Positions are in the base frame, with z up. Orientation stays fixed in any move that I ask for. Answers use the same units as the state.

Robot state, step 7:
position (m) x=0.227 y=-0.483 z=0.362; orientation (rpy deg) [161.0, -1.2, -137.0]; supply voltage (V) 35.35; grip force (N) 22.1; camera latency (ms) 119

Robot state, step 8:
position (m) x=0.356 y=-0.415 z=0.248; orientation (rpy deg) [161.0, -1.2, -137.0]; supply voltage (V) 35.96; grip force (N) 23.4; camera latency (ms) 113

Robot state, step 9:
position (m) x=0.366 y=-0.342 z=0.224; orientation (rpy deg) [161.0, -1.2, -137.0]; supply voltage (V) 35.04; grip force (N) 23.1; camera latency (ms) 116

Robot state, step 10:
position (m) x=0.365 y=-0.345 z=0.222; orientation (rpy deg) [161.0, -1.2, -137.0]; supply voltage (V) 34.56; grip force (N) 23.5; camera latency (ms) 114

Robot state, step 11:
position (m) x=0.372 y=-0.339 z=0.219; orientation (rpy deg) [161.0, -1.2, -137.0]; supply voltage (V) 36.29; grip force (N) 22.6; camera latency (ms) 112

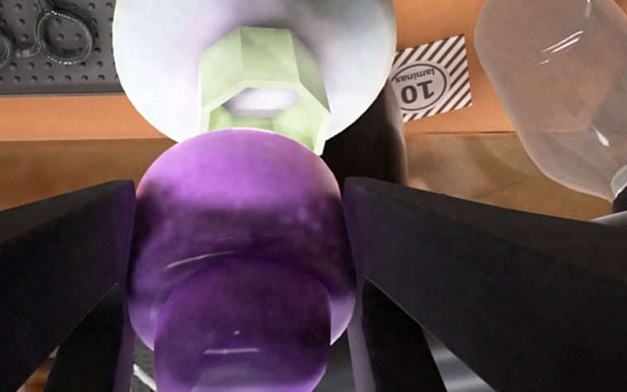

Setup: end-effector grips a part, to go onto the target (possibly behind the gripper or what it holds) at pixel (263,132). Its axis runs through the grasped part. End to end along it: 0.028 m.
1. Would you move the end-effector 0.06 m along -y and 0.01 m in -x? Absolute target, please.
x=0.362 y=-0.399 z=0.219
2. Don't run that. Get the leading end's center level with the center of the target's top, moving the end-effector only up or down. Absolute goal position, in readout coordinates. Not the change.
x=0.372 y=-0.339 z=0.199
